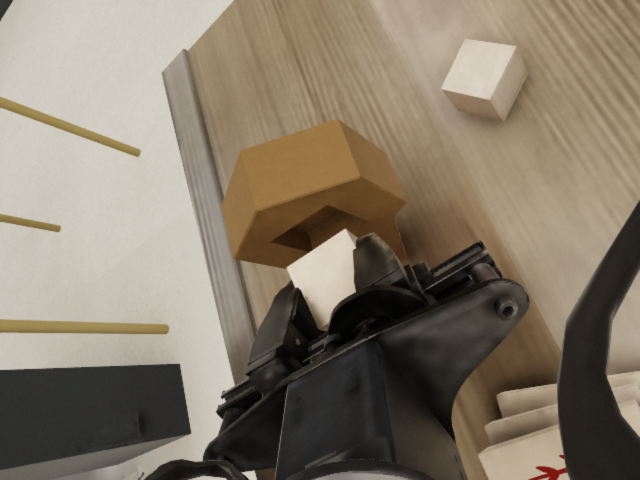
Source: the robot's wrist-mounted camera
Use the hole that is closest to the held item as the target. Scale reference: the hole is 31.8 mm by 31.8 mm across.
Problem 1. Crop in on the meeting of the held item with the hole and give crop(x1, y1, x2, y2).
crop(250, 150, 430, 330)
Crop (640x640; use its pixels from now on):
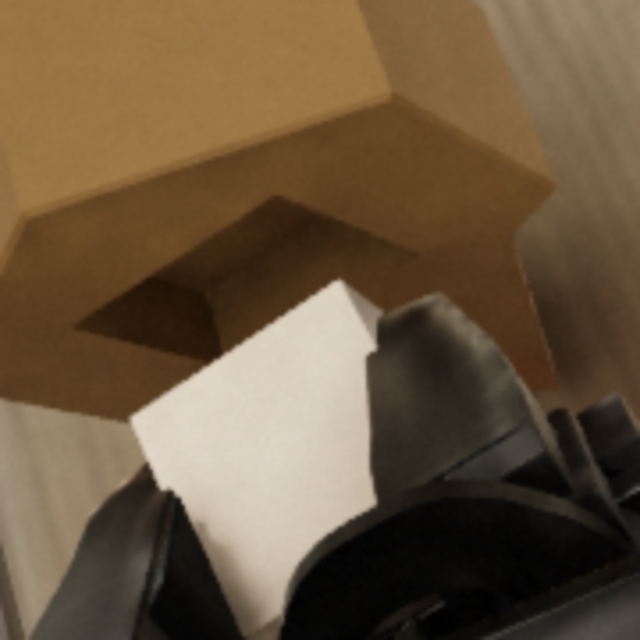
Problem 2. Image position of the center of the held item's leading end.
(285, 379)
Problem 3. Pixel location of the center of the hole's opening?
(250, 290)
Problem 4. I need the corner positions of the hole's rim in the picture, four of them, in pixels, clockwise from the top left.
(69, 327), (276, 194), (421, 254), (229, 367)
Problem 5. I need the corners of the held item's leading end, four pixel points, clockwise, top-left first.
(127, 417), (338, 276), (429, 345), (240, 466)
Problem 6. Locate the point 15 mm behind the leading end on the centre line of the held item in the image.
(340, 489)
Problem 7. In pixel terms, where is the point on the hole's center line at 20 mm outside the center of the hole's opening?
(299, 438)
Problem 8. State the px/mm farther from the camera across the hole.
3.4
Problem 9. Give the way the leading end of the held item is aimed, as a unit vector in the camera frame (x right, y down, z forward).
[-0.40, -0.80, 0.45]
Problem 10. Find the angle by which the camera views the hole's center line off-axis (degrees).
65°
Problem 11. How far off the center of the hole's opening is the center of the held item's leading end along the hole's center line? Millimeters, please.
13.6 mm
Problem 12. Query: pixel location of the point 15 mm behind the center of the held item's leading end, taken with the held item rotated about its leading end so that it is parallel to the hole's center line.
(324, 498)
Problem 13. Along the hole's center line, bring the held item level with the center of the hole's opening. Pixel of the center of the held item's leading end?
(252, 279)
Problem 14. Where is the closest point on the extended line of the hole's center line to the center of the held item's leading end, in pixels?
(283, 389)
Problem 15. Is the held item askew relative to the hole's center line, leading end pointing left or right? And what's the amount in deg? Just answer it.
Left, 8°
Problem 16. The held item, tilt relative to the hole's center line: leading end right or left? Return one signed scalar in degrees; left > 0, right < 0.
8
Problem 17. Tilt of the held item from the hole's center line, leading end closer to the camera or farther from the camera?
Farther
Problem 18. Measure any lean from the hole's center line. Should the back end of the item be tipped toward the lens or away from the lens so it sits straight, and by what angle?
Away from the lens, 4°
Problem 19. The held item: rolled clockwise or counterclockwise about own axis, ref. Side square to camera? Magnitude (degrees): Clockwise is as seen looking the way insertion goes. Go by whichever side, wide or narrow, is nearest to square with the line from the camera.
Counterclockwise, 15°
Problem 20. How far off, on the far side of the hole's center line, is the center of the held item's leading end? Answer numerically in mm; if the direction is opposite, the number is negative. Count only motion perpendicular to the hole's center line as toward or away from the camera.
-2.8
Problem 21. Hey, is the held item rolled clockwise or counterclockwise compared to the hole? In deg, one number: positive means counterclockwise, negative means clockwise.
-11
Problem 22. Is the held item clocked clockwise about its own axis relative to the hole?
Yes
